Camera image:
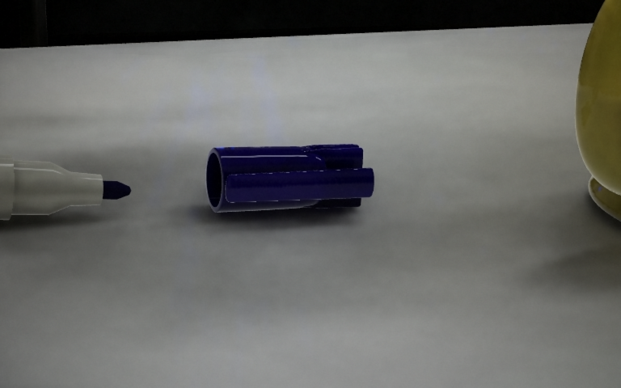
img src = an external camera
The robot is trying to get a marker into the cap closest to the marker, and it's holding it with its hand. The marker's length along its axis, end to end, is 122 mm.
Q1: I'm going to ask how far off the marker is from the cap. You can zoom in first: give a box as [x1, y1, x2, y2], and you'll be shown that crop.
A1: [10, 10, 280, 280]
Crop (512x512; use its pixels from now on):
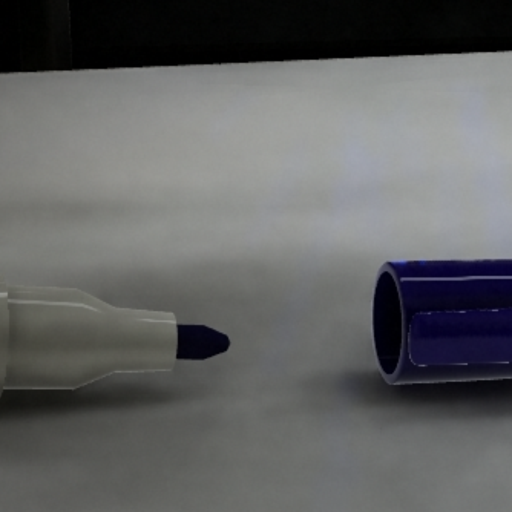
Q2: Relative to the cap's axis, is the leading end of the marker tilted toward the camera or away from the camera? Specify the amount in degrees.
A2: Away, 1°
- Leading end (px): (230, 343)
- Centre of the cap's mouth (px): (387, 322)
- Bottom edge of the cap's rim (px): (389, 374)
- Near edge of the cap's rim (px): (402, 322)
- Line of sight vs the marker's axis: 77°
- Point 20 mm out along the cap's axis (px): (233, 328)
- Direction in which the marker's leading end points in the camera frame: [0.93, 0.03, 0.35]
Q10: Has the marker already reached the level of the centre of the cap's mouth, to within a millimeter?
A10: No
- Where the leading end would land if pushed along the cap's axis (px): (386, 337)
